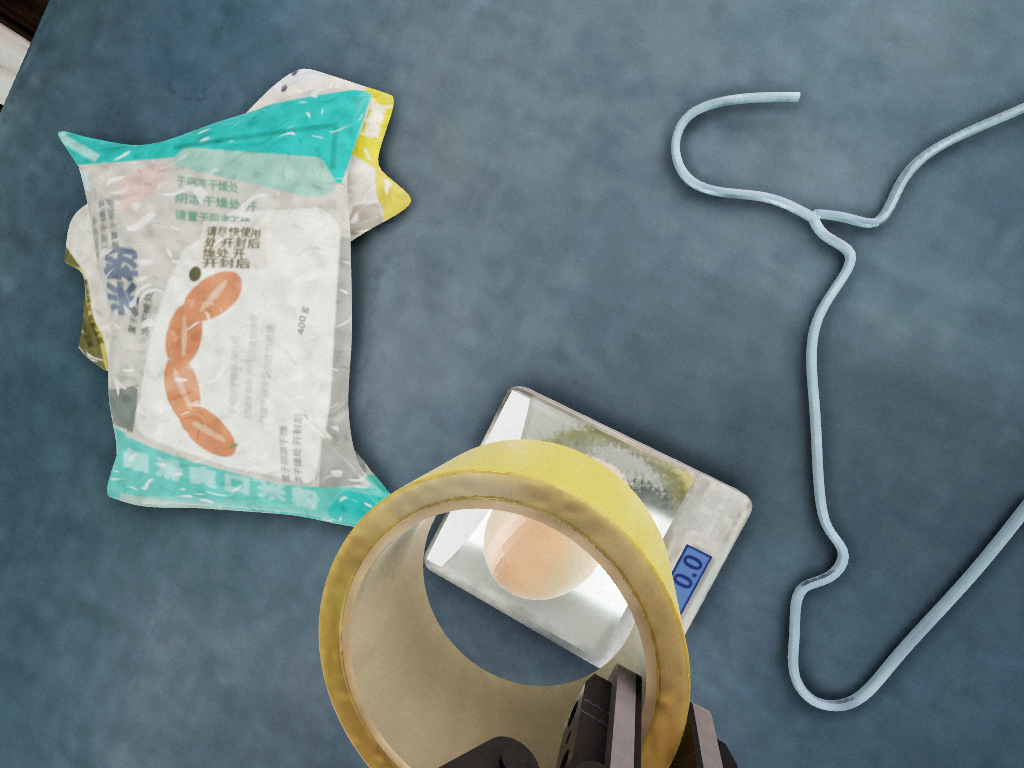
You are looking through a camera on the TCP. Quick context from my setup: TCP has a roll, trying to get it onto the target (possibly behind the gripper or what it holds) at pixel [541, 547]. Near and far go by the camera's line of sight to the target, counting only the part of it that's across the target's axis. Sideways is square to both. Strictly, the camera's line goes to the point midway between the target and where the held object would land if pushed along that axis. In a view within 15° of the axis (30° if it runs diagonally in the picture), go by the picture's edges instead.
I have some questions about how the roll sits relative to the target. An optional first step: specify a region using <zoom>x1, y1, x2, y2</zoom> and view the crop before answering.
<zoom>380, 338, 810, 768</zoom>
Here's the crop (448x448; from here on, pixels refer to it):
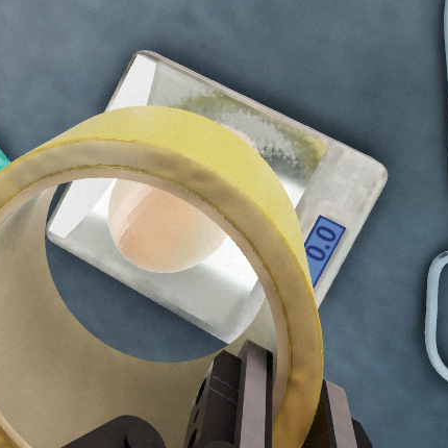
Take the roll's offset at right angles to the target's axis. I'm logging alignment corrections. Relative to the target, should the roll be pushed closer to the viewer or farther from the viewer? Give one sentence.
It should be pushed closer to the viewer.
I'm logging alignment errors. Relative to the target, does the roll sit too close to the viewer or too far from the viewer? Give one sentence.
It sits too far from the viewer.
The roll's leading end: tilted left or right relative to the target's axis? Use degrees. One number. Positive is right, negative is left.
0.5
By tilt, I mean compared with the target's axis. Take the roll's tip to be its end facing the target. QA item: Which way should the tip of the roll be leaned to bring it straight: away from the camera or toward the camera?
The tip should be leaned 5.6° away from the camera.
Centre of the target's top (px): (167, 217)
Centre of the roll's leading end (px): (152, 249)
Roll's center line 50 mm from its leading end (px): (114, 330)
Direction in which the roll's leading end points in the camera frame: [0.22, -0.05, 0.97]
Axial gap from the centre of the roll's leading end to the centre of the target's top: 10.5 mm
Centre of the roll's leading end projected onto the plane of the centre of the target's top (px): (157, 239)
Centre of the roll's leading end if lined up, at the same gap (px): (164, 226)
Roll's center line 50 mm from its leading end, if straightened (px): (123, 315)
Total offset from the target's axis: 9.3 mm
